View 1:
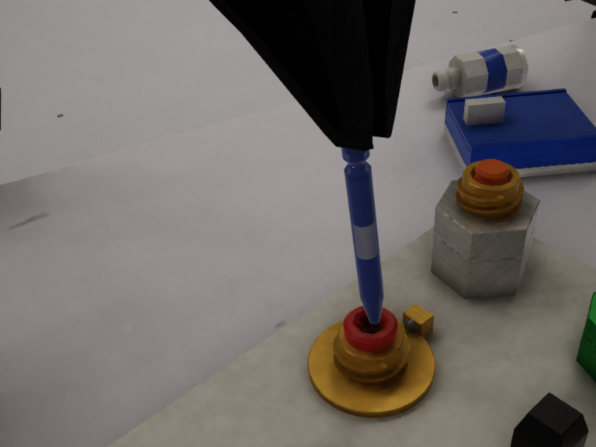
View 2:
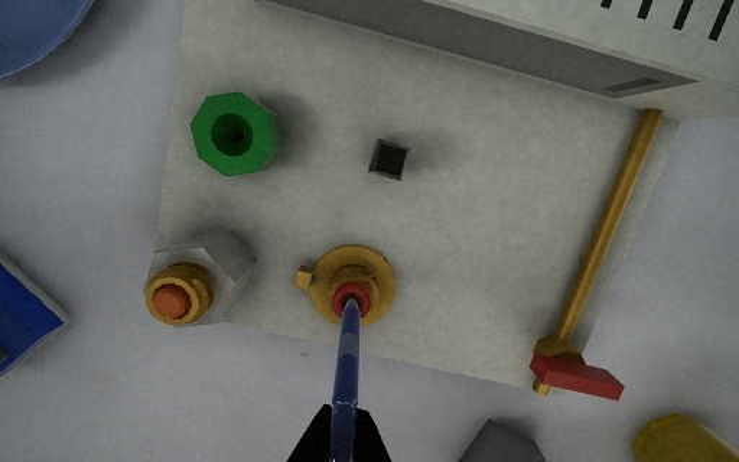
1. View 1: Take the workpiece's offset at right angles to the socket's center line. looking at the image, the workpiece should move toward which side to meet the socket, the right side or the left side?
the left side
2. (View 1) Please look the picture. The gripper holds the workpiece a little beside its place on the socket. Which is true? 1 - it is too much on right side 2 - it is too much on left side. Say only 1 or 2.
1
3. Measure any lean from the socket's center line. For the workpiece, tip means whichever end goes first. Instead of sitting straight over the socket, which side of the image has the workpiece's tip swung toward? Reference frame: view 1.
Right
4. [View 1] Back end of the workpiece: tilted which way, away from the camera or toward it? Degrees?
Away from the camera, 3°
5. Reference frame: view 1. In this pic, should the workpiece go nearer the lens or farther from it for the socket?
Farther
